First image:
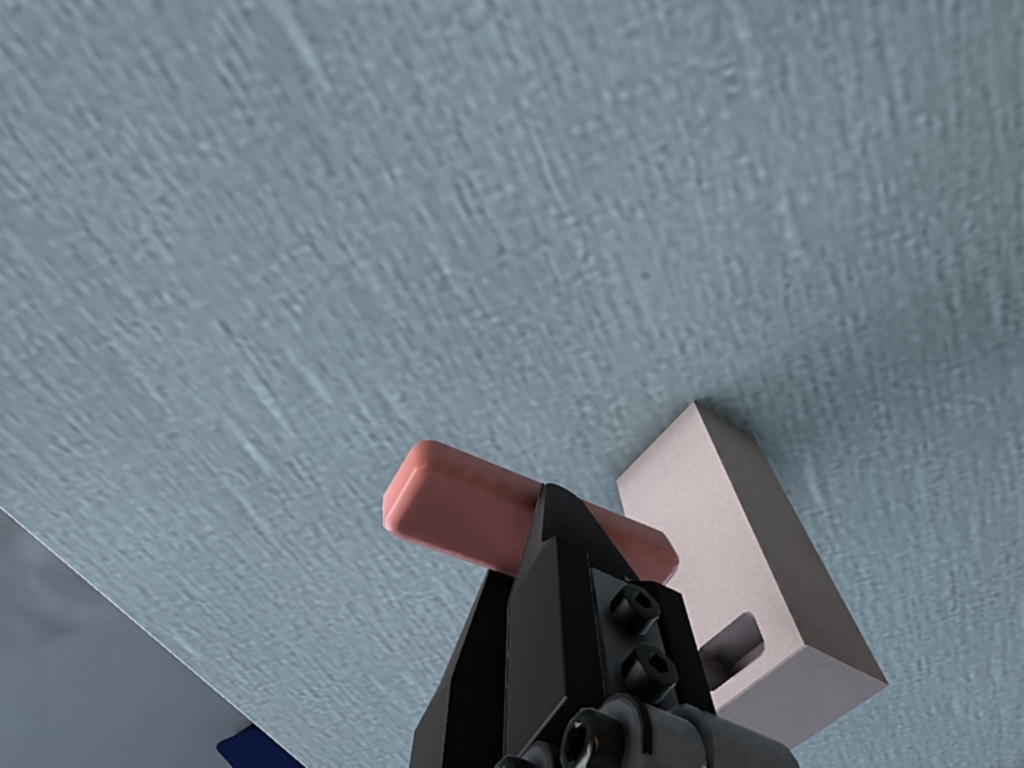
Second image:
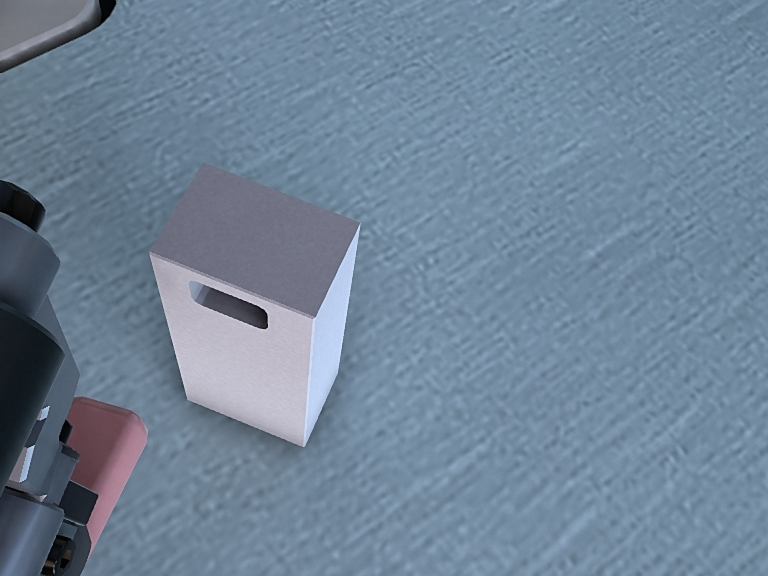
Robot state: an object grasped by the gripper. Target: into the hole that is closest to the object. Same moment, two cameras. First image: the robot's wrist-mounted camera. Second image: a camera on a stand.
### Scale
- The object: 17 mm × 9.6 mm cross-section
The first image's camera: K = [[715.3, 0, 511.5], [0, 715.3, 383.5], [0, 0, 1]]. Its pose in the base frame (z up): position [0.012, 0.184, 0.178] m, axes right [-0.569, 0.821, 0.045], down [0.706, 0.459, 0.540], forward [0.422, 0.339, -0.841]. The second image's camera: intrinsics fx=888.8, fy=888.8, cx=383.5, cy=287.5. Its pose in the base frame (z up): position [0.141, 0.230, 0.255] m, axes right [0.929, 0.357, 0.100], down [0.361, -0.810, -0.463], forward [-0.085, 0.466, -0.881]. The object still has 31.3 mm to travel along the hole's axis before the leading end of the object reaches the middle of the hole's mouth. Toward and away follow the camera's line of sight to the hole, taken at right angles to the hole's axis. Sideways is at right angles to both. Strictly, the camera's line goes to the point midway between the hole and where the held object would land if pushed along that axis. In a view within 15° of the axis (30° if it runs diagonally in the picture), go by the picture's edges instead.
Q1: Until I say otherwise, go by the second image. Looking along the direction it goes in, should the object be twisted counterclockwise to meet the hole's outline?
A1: No.
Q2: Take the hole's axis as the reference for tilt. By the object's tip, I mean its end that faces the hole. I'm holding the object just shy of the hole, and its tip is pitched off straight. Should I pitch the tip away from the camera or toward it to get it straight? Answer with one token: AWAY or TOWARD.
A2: TOWARD
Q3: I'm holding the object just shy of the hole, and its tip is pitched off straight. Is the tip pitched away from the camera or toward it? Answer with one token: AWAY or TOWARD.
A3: AWAY
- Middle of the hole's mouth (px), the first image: (729, 651)
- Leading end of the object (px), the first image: (655, 577)
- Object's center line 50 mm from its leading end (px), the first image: (436, 495)
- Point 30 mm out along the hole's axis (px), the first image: (626, 603)
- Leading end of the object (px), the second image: (113, 409)
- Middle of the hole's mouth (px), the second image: (228, 305)
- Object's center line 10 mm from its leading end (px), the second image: (89, 454)
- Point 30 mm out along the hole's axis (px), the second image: (164, 426)
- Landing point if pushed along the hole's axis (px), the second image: (184, 285)
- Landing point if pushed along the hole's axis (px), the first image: (765, 630)
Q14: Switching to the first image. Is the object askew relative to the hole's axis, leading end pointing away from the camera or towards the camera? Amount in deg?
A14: Away, 1°
